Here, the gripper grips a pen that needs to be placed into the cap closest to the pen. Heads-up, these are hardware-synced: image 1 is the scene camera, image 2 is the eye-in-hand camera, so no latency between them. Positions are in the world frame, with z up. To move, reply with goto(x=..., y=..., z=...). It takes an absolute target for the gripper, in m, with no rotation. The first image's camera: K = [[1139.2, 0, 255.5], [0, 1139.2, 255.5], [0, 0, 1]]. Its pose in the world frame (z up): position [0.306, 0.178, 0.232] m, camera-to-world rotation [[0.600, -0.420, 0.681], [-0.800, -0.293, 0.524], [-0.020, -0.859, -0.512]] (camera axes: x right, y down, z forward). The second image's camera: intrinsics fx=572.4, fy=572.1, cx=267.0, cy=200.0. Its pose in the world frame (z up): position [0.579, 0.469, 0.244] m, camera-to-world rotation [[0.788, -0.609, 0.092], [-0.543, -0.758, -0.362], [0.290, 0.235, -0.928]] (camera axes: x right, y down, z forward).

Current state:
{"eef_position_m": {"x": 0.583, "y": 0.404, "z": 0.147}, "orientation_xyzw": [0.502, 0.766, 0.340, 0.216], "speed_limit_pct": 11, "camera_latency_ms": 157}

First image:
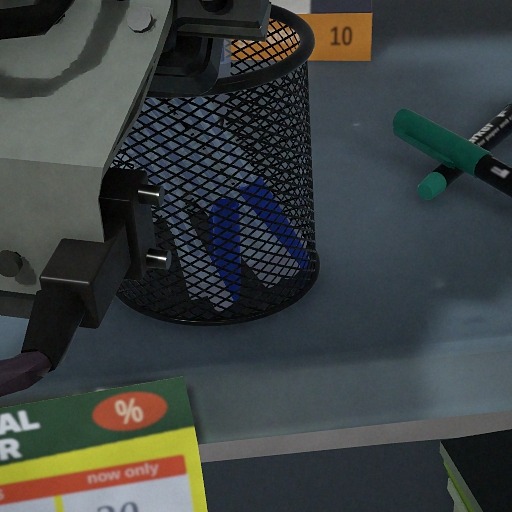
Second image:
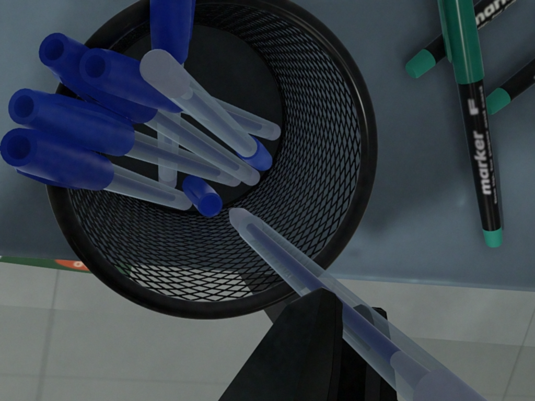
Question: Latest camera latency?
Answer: 157 ms
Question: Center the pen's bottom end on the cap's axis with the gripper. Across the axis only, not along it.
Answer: goto(x=0.579, y=0.400, z=0.147)
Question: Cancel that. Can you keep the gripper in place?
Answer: goto(x=0.583, y=0.404, z=0.147)
